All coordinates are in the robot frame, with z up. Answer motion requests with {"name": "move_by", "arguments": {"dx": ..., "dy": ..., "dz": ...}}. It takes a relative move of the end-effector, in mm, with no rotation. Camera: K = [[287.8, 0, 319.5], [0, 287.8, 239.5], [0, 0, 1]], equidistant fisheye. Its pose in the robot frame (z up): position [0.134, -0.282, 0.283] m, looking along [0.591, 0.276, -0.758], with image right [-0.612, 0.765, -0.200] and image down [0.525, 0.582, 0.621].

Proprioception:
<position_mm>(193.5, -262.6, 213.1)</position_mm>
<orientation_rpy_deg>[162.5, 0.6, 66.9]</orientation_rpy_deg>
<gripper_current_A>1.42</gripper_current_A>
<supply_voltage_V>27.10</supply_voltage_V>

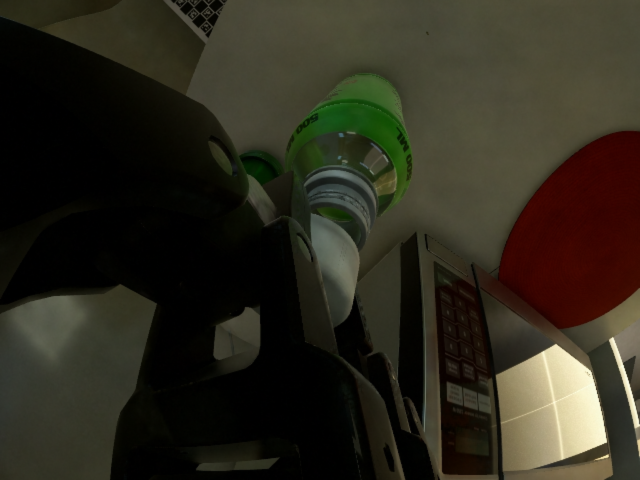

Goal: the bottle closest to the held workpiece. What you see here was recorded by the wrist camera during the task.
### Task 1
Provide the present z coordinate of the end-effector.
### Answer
213.1
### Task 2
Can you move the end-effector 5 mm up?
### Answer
{"name": "move_by", "arguments": {"dx": 0.0, "dy": 0.0, "dz": 5.0}}
